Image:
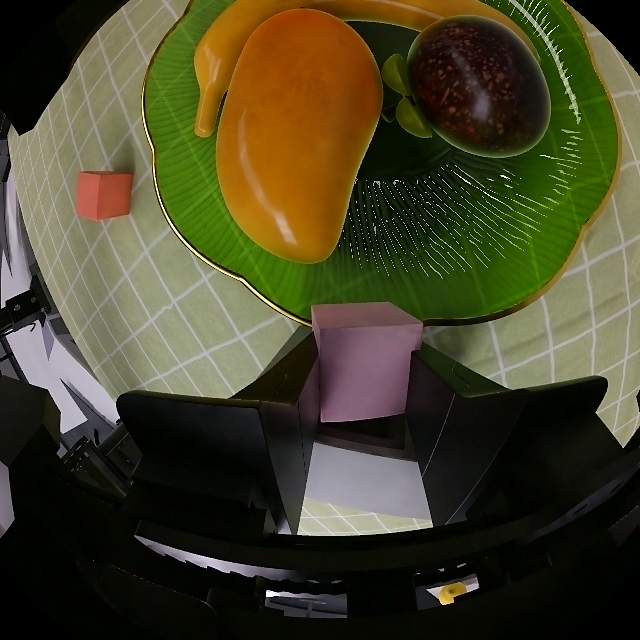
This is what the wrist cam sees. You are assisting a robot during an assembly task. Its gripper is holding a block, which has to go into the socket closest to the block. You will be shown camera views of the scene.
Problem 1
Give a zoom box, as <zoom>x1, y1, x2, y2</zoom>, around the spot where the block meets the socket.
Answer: <zoom>240, 280, 480, 520</zoom>
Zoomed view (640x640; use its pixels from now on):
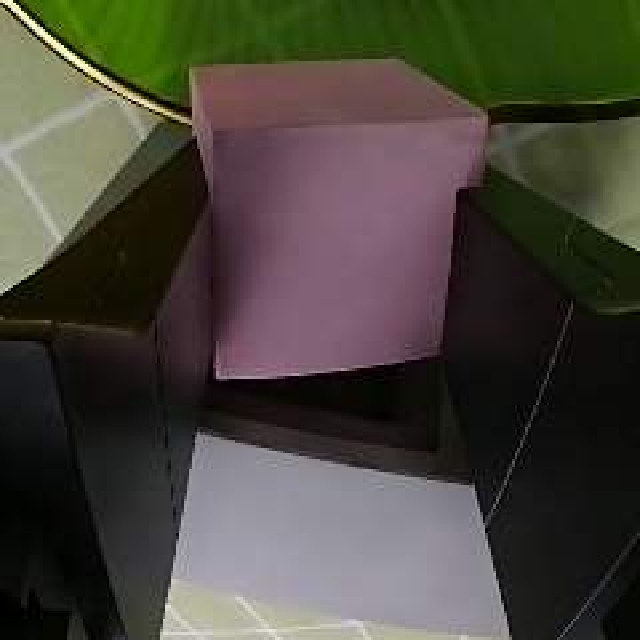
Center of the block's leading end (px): (315, 307)
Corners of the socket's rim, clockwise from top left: (231, 242), (421, 278), (410, 427), (169, 376)
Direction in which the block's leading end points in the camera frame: [0.03, 0.96, 0.26]
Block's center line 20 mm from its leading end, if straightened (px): (335, 193)
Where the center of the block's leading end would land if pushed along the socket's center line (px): (310, 337)

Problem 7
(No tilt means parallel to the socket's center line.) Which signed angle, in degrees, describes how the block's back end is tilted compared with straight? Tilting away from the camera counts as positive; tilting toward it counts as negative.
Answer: +8°

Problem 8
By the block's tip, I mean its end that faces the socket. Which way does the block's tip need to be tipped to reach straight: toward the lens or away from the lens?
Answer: Away from the lens, by 8°.

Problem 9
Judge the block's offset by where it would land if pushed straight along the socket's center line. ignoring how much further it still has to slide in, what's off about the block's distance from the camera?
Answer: it's too close

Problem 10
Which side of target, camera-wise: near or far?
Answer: Near.

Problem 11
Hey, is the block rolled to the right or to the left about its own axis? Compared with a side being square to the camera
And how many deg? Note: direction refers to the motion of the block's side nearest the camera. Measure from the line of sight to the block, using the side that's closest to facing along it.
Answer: Right, 13 degrees

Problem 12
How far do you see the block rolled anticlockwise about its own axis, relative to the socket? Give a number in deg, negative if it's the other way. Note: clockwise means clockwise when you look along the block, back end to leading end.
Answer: 20

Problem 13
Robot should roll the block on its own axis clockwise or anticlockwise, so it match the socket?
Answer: clockwise

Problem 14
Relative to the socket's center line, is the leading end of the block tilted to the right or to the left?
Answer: Right
